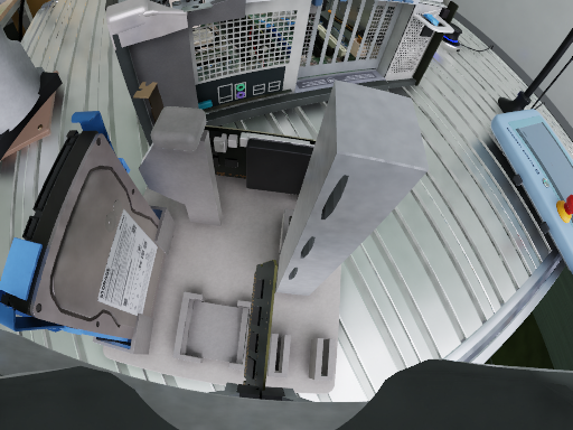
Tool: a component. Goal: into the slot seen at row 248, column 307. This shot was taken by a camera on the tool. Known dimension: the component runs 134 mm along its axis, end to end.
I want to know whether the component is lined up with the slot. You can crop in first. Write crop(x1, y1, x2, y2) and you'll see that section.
crop(100, 150, 370, 420)
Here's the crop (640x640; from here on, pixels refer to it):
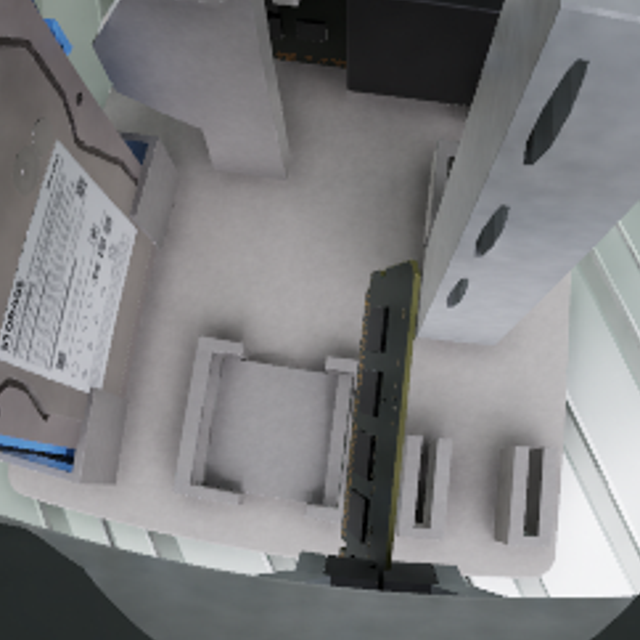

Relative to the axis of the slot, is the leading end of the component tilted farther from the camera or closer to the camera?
closer

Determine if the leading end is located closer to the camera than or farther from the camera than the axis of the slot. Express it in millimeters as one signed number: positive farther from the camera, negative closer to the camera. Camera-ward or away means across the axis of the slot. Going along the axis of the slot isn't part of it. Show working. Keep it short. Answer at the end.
Leading end at (393, 266), slot at (490, 233)
Gap along the axis ≈ 11.3 mm
Pushed straight in, it lands at (399, 215)
Its miss has a component of 9.7 px closer to the camera
Scale that way ≈ 1.68 px/mm
Offset = 9.7 / 1.68 = 5.8 mm
Final answer: -5.8

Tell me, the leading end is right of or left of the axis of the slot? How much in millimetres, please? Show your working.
Leading end at (393, 266), slot at (490, 233)
Gap along the axis ≈ 11.3 mm
Pushed straight in, it lands at (399, 215)
Its miss has a component of 92.6 px left
Scale that way ≈ 4.67 px/mm
Offset = 92.6 / 4.67 = 19.8 mm
Final answer: 19.8 mm left

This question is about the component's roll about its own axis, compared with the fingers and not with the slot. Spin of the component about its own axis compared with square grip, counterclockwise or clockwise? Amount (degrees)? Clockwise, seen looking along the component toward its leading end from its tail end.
16 degrees clockwise

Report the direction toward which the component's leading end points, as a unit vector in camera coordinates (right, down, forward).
[0.10, -0.95, 0.30]

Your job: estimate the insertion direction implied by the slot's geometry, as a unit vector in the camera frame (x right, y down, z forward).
[0.09, -0.89, 0.45]

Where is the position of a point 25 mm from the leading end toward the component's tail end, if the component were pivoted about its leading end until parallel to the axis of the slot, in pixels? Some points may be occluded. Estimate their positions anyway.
(378, 387)

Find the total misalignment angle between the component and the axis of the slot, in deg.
9
